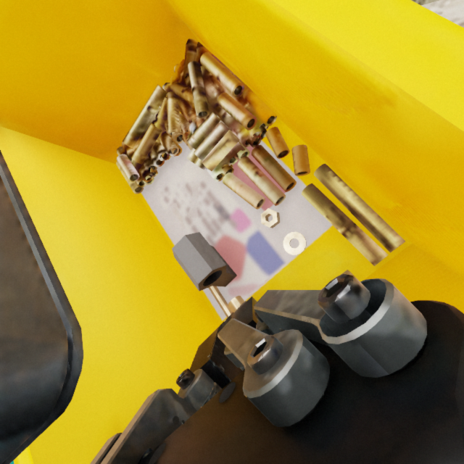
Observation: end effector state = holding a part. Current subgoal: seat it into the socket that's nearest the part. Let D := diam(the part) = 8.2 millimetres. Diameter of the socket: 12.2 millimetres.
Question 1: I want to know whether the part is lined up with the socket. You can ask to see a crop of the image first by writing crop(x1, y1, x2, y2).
crop(180, 250, 280, 350)
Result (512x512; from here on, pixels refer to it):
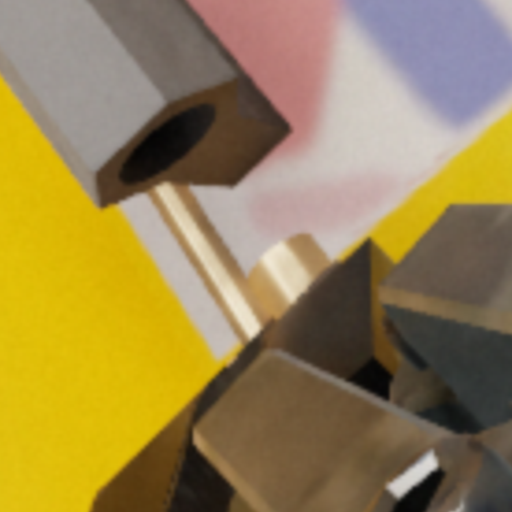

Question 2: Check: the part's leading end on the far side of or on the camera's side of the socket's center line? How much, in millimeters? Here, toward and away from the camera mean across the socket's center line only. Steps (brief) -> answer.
Leading end at (280, 260), socket at (168, 144)
Gap along the axis ≈ 14.9 mm
Pushed straight in, it lands at (196, 153)
Its miss has a component of 24.2 px away from the camera
Scale that way ≈ 3.03 px/mm
Offset = 24.2 / 3.03 = 8.0 mm
=> Far side, 8.0 mm

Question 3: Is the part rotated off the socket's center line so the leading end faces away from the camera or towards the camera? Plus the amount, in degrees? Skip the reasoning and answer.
Away, 8 degrees

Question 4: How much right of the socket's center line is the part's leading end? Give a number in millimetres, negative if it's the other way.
1.8
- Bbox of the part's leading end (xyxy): [246, 232, 312, 287]
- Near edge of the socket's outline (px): (155, 128)
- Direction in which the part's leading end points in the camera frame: [-0.57, -0.64, 0.52]
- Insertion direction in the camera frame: [-0.61, -0.68, 0.40]
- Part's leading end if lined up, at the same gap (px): (255, 256)
